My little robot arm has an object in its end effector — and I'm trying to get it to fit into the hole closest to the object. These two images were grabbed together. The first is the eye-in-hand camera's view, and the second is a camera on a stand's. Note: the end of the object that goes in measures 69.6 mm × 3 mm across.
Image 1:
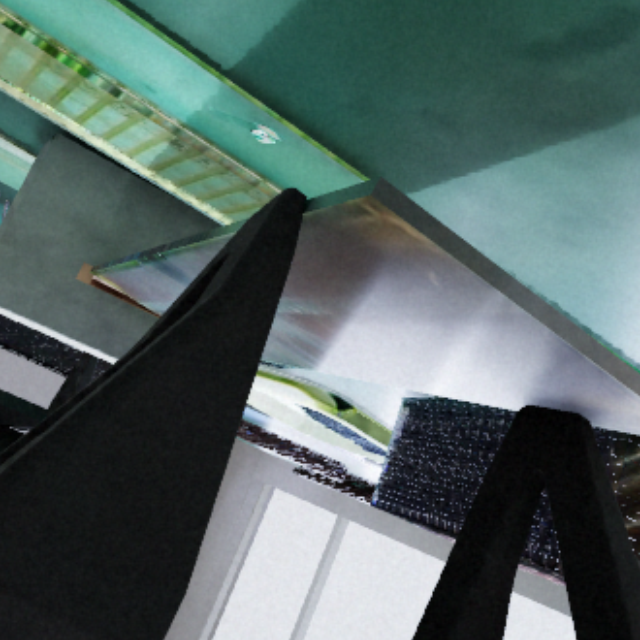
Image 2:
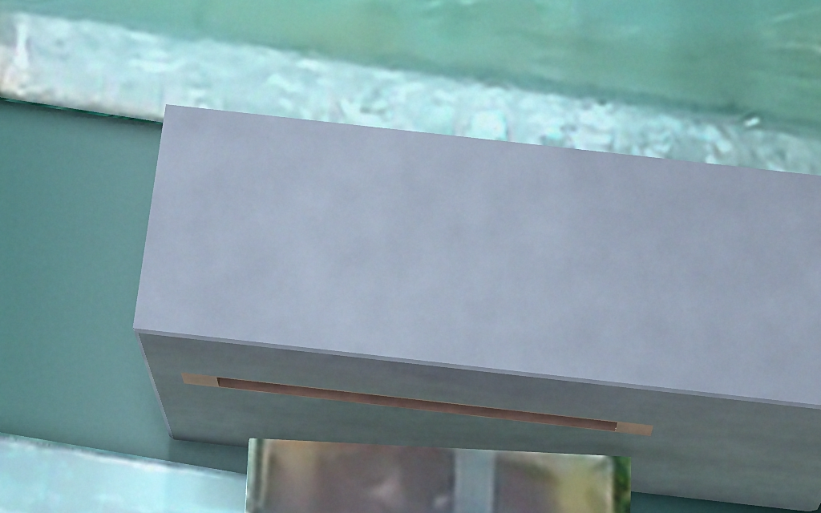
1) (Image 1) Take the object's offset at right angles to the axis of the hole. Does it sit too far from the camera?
No.

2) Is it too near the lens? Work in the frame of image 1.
Yes

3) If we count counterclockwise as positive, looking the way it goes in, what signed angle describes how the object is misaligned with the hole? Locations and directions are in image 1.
-6.6°

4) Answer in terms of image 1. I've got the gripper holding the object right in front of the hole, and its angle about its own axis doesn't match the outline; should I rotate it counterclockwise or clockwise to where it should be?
Rotate it 6.6° counterclockwise.

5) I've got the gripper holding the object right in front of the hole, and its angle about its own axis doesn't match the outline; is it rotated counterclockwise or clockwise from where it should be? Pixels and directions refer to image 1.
It's rotated 6.6° clockwise from where it should be.

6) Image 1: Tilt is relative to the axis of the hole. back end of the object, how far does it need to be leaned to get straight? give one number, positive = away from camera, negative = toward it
+5.4°

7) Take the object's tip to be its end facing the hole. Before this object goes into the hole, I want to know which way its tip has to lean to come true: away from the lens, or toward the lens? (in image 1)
Toward the lens
